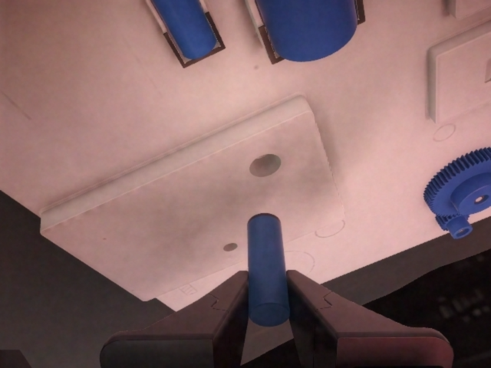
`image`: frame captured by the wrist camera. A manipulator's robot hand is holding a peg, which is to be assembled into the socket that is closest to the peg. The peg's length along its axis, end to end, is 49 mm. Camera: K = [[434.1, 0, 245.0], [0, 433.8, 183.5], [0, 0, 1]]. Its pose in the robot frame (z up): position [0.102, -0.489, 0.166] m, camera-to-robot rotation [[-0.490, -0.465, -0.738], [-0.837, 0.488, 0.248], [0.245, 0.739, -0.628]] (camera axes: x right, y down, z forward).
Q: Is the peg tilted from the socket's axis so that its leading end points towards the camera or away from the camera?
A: away
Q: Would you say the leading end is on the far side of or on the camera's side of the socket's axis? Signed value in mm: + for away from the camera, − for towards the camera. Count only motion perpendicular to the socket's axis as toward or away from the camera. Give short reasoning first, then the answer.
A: Leading end at (264, 224), socket at (265, 166)
Gap along the axis ≈ 33.0 mm
Pushed straight in, it lands at (246, 173)
Its miss has a component of 0.9 px away from the camera
Scale that way ≈ 1.25 px/mm
Offset = 0.9 / 1.25 = 0.7 mm
Answer: 0.7
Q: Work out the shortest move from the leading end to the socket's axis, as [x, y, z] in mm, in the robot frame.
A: [-2.2, -10.3, 0.0]
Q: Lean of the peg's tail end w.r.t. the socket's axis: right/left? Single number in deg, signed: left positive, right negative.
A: 10
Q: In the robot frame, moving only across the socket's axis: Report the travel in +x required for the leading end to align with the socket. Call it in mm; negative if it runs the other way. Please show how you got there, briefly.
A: Move right ≈ 10.5 mm, along [-0.28, -0.96, 0.00]
Move away from the camera ≈ -0.7 mm, along [-0.96, 0.28, 0.00]
x: 10.5 × -0.28 + -0.7 × -0.96 = -2.3 mm
Answer: -2.3
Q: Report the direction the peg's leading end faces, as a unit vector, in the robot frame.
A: [-0.26, -0.11, -0.96]
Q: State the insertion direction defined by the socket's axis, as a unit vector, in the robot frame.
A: [0.00, 0.00, -1.00]
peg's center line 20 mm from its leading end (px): (266, 257)
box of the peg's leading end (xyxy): [247, 212, 281, 236]
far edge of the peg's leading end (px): (267, 235)
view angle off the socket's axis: 50°
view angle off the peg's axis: 45°
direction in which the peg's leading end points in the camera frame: [-0.01, -0.64, 0.77]
